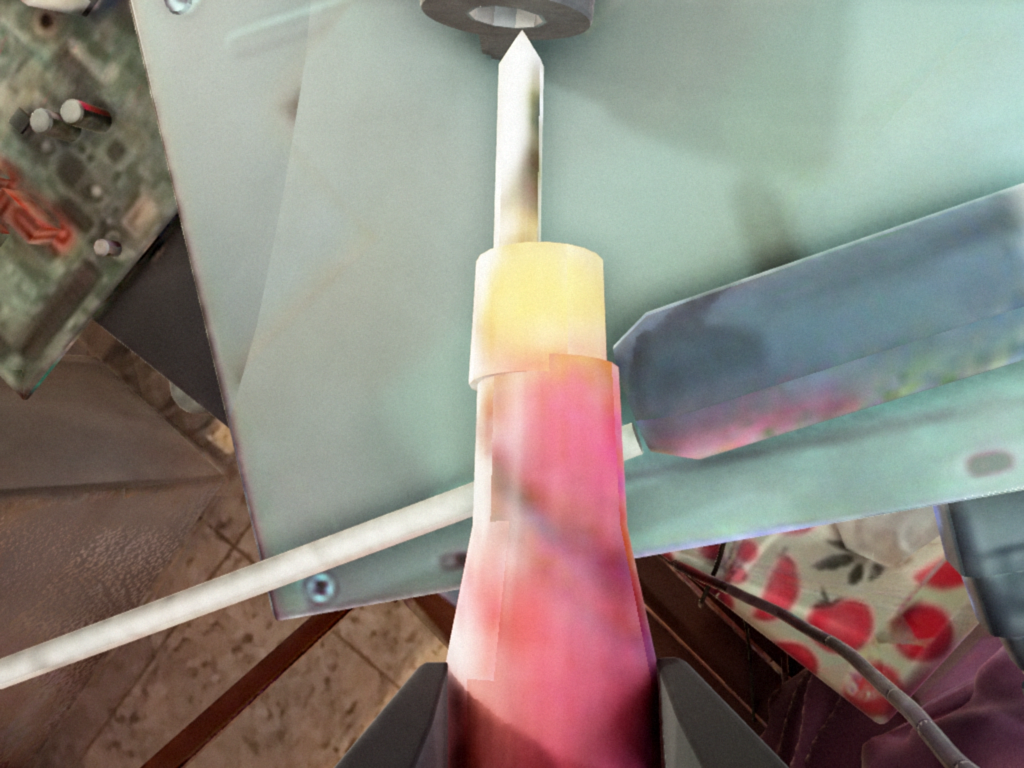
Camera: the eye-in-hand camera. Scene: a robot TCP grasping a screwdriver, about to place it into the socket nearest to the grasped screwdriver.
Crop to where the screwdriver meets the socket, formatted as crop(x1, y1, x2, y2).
crop(320, 0, 640, 320)
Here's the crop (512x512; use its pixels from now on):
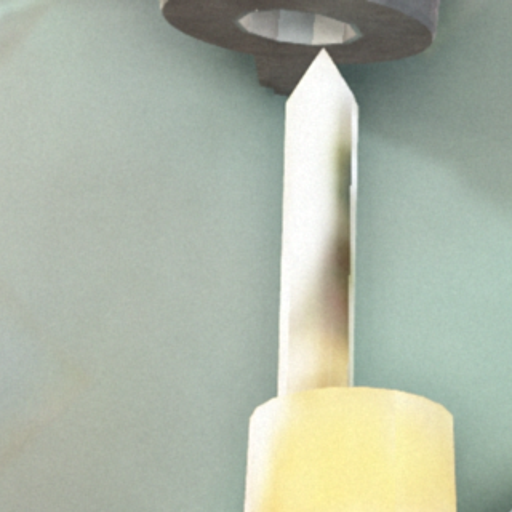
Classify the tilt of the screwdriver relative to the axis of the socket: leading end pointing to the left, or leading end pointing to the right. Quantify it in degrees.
4° left
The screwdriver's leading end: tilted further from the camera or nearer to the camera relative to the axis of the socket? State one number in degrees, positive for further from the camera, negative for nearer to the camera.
18
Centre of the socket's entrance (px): (297, 27)
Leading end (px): (323, 47)
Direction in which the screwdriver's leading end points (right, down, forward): [0.02, -0.98, 0.22]
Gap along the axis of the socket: 1.9 mm
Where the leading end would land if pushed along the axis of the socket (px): (325, 23)
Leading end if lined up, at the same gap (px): (295, 52)
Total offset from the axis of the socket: 3.1 mm
